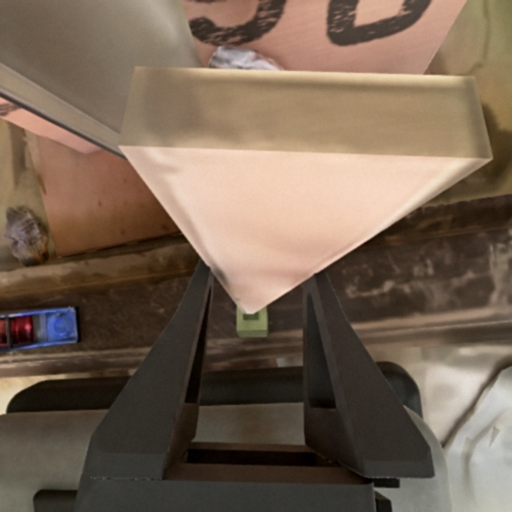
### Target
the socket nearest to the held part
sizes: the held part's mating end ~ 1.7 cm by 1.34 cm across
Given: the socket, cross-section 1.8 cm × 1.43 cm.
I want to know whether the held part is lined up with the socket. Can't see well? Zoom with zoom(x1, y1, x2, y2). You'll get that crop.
zoom(210, 270, 310, 370)
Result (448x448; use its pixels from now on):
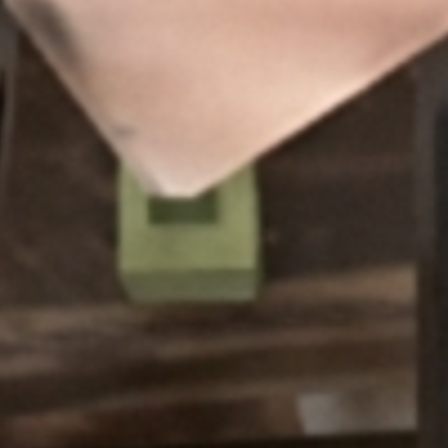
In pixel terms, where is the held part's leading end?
(173, 150)
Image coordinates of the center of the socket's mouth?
(182, 180)
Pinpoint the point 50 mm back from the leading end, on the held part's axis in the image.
(185, 101)
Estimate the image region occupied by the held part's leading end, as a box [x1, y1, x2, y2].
[147, 104, 198, 197]
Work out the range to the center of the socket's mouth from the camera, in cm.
28.7 cm
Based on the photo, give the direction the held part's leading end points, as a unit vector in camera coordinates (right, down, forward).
[-0.06, 0.30, 0.95]
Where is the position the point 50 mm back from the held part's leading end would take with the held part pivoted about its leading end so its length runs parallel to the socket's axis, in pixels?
(158, 72)
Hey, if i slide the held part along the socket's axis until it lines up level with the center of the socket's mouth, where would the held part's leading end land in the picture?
(179, 182)
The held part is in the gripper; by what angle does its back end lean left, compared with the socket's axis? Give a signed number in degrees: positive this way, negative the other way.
-5
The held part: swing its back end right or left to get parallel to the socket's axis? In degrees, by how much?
left, 5 deg
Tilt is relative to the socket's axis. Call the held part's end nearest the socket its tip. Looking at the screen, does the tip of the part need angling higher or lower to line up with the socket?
Lower
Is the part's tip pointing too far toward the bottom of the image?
No
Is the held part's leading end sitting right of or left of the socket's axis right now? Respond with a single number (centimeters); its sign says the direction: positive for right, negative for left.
-0.07
